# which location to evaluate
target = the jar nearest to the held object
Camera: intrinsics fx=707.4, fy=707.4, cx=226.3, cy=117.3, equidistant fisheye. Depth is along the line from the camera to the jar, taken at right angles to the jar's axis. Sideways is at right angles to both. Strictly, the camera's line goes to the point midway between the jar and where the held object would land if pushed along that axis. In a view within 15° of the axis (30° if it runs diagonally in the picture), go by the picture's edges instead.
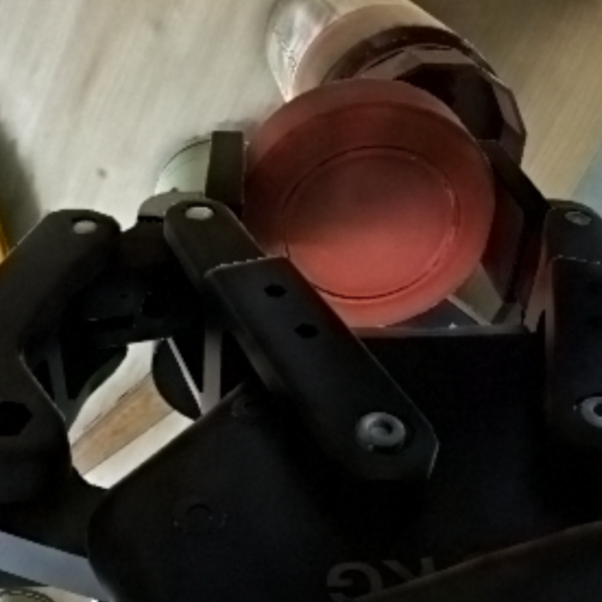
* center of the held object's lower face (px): [358, 193]
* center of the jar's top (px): [435, 159]
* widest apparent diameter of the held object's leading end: 246 px
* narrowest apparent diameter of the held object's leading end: 210 px
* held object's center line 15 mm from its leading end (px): [370, 229]
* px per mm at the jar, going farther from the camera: 3.5
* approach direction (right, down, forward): [-0.07, -0.38, 0.92]
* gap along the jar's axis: 9.1 mm
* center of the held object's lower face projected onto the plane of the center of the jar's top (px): [349, 174]

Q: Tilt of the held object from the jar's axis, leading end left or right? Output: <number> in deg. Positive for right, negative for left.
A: +4

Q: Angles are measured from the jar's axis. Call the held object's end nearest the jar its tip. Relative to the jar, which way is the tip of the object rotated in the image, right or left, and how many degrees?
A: Right, 4 degrees
